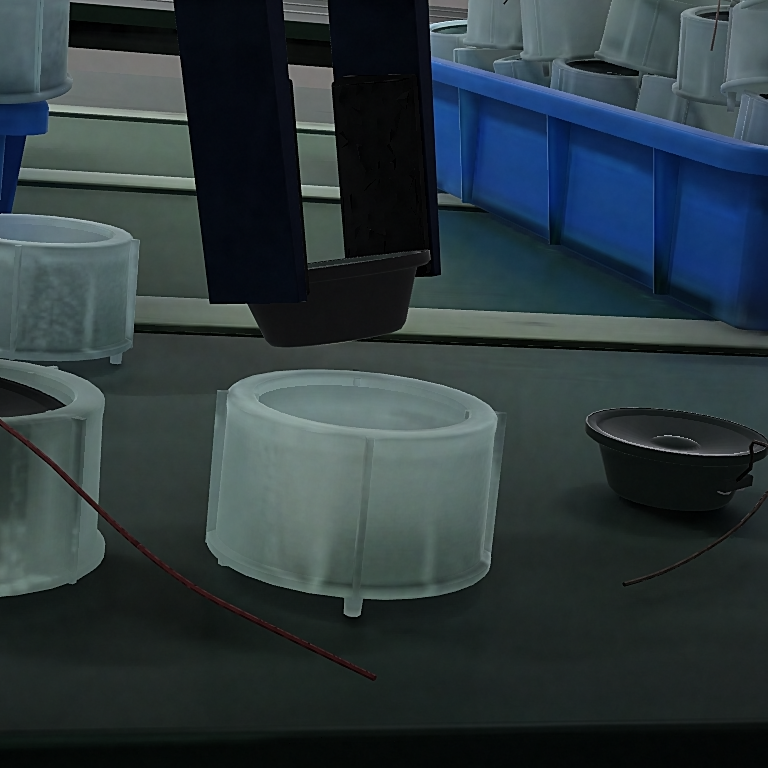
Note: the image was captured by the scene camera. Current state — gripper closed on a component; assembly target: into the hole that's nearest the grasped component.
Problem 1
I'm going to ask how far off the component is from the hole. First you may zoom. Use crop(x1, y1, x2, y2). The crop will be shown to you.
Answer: crop(100, 110, 570, 580)
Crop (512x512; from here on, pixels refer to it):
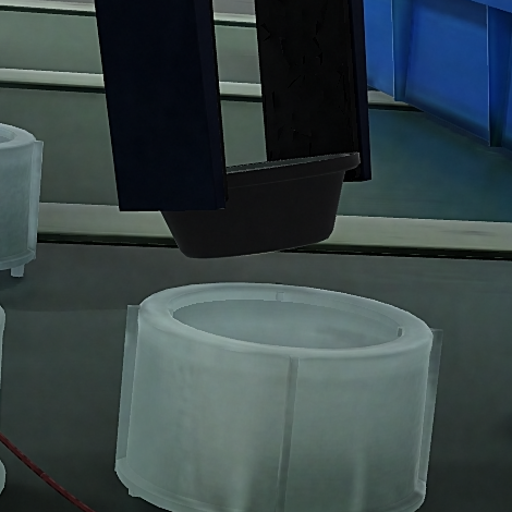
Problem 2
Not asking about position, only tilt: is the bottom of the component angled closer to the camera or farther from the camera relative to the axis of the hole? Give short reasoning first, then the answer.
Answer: If it were straight, the component would be seen about 78° from end-on
It's seen about 86° from end-on
Its upper end leans 86 - 78 = 8° farther from the camera, so its bottom points closer to the camera
Answer: closer
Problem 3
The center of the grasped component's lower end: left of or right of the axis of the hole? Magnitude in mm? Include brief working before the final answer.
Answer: Bottom at (258, 252), hole at (286, 316)
Gap along the axis ≈ 6.0 mm
Pushed straight in, it lands at (255, 277)
Its miss has a component of 33.9 px left
Scale that way ≈ 4.53 px/mm
Offset = 33.9 / 4.53 = 7.5 mm
Answer: 7.5 mm left
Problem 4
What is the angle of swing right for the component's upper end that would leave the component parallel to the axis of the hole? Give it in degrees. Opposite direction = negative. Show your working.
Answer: Bottom at (258, 252)
10 mm back along its center line: (252, 208)
If it were straight, that would be at (262, 209)
The difference has a component of 9.8 px left
At about 4.4 px/mm, that's 9.8 / 4.4 = 2.2 mm
Its upper end leans asin(2.2 / 10) = 13° that way, so its bottom points right
Answer: 13
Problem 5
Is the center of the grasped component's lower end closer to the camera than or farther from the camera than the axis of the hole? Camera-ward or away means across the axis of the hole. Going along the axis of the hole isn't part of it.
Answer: farther
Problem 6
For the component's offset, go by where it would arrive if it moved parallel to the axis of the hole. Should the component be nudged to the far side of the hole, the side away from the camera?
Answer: No
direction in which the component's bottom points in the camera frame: [0.13, 0.99, 0.10]
